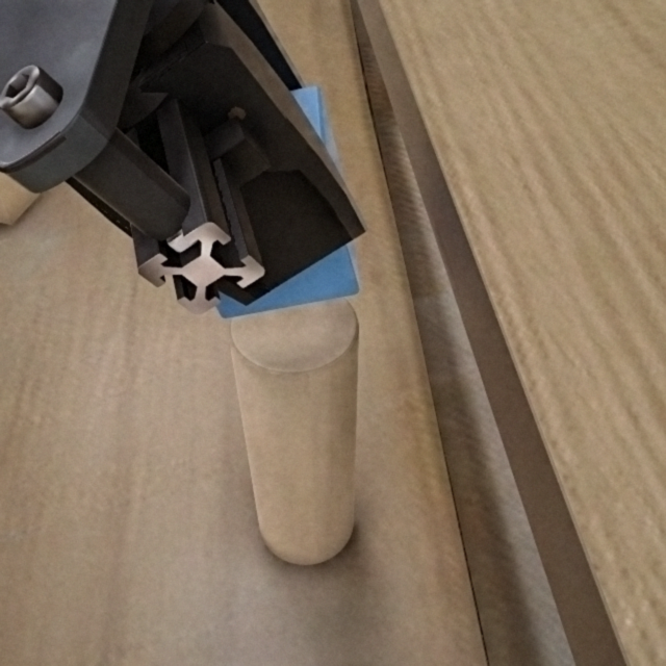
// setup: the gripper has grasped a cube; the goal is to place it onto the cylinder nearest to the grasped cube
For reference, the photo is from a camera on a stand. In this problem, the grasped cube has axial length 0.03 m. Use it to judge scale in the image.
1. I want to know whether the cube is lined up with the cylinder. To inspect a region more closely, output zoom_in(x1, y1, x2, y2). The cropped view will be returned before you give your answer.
zoom_in(180, 160, 460, 440)
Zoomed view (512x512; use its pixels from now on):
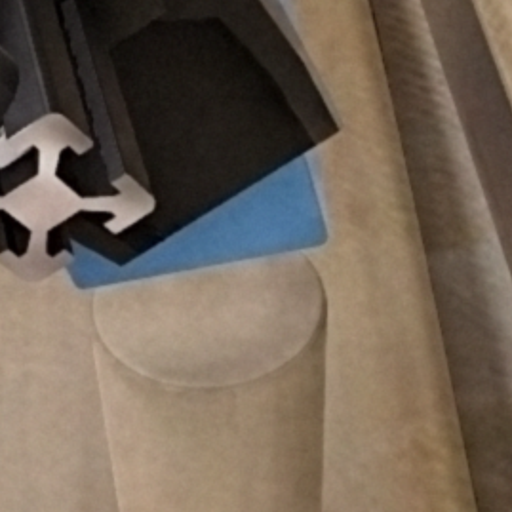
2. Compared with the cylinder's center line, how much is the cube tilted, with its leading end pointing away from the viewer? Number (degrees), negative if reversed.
+7
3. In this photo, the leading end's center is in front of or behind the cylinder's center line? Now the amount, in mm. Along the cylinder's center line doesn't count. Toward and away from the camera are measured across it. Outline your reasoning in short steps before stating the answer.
Leading end at (198, 176), cylinder at (207, 298)
Gap along the axis ≈ 19.6 mm
Pushed straight on, it lands at (206, 295)
Its miss has a component of 2.7 px away from the viewer
Scale that way ≈ 5.84 px/mm
Offset = 2.7 / 5.84 = 0.5 mm
So: Behind, 0.5 mm
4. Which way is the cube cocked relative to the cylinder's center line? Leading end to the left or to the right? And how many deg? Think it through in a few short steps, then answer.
Leading end at (198, 176)
10 mm back along its center line: (174, 116)
If it were straight, that would be at (193, 106)
The difference has a component of 19.6 px to the left
At about 9.29 px/mm, that's 19.6 / 9.29 = 2.1 mm
Its tail end leans asin(2.1 / 10) = 12° that way, so its leading end points to the right
So: Right, 12 degrees
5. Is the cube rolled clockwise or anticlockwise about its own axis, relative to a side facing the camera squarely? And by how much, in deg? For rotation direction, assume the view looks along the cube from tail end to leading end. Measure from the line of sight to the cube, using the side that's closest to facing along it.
Clockwise, 14 degrees
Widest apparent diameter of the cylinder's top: 238 px
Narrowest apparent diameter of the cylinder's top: 173 px
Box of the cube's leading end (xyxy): [75, 68, 331, 293]
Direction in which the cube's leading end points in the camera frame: [0.21, 0.56, 0.80]
